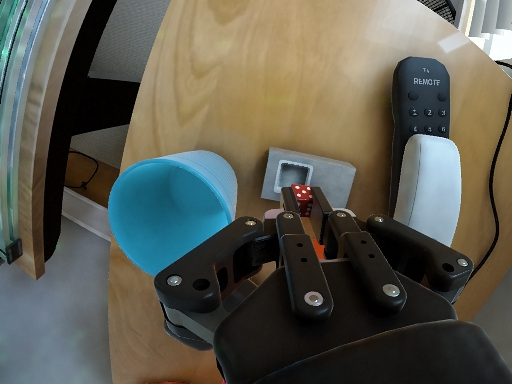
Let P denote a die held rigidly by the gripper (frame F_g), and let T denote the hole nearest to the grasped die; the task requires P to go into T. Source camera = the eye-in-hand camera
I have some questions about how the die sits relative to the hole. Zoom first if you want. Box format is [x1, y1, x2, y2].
[240, 140, 340, 240]
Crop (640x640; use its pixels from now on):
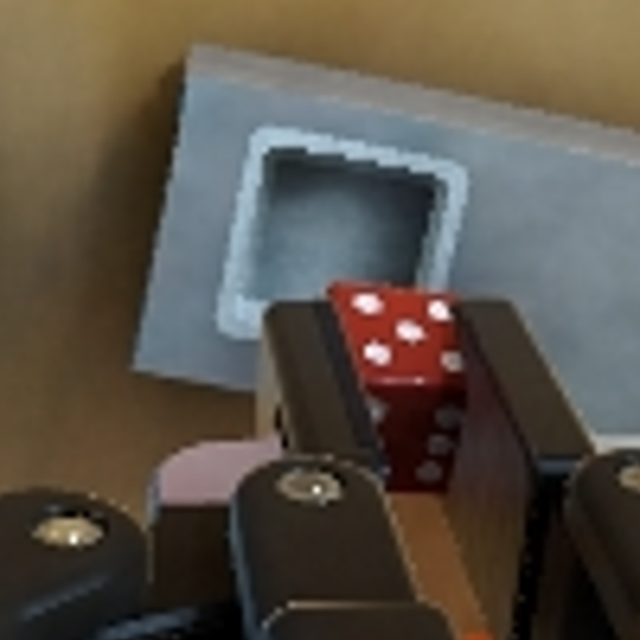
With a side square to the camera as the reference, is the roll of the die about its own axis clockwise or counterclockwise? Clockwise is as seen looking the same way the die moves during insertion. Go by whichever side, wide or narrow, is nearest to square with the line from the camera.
Clockwise
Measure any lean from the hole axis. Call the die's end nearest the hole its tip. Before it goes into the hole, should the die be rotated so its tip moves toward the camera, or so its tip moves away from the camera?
It should be rotated so its tip moves away from the camera.
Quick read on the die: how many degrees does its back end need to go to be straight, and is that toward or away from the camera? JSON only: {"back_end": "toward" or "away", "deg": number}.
{"back_end": "toward", "deg": 21.4}
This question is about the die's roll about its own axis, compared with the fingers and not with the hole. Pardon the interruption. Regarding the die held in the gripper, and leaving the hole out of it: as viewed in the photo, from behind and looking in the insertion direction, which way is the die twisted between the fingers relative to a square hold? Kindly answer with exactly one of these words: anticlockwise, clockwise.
clockwise
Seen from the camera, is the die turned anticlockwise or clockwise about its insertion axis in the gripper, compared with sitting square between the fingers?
Clockwise
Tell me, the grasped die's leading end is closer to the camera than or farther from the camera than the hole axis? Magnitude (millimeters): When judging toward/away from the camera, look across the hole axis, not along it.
5.4 mm farther
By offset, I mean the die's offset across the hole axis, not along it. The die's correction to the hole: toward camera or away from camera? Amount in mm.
Toward camera, 5.4 mm.
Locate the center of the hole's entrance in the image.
(341, 250)
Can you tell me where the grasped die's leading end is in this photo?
(382, 340)
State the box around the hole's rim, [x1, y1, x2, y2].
[231, 142, 452, 354]
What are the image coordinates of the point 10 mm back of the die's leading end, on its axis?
(395, 405)
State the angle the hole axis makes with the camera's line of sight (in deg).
16.2
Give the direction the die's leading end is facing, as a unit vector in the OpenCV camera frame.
[0.00, -0.64, 0.77]
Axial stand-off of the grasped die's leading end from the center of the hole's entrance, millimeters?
Can't tell exactly at this size: about 10 to 30 mm. A closer look would help.
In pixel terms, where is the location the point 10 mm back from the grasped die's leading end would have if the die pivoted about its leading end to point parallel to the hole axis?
(390, 373)
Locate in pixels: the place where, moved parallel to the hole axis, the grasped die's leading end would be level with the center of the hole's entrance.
(371, 290)
